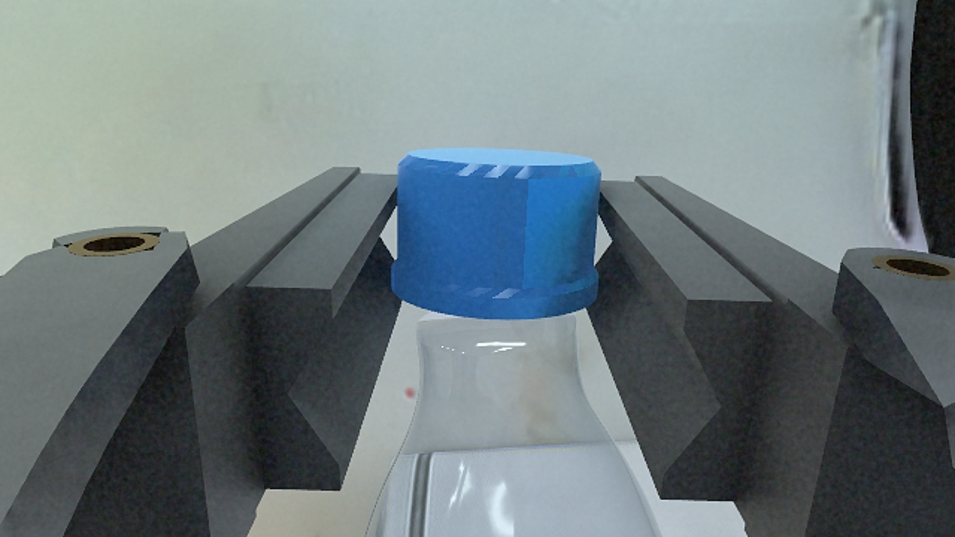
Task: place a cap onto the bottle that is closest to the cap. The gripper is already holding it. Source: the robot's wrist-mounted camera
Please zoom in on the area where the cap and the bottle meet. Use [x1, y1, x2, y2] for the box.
[330, 40, 630, 340]
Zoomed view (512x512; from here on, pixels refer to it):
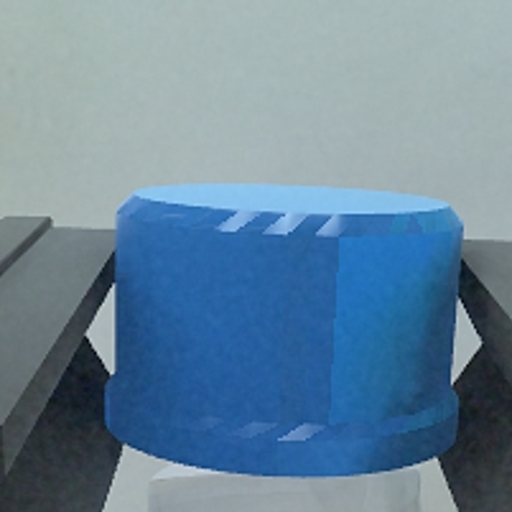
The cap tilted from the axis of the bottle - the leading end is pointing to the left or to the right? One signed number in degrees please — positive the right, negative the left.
-6
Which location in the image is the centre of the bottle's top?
(282, 478)
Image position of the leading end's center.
(280, 420)
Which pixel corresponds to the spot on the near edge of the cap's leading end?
(284, 478)
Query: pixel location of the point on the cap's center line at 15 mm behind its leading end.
(287, 262)
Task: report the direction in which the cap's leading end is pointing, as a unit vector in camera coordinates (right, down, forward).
[-0.03, 0.97, 0.26]
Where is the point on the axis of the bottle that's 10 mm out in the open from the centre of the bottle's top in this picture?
(275, 375)
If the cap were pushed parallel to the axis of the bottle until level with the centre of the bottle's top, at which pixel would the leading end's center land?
(284, 476)
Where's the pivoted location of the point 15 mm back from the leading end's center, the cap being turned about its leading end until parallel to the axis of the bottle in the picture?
(268, 262)
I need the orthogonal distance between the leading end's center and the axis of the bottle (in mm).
0.5 mm
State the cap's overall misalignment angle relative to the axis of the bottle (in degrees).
6 degrees
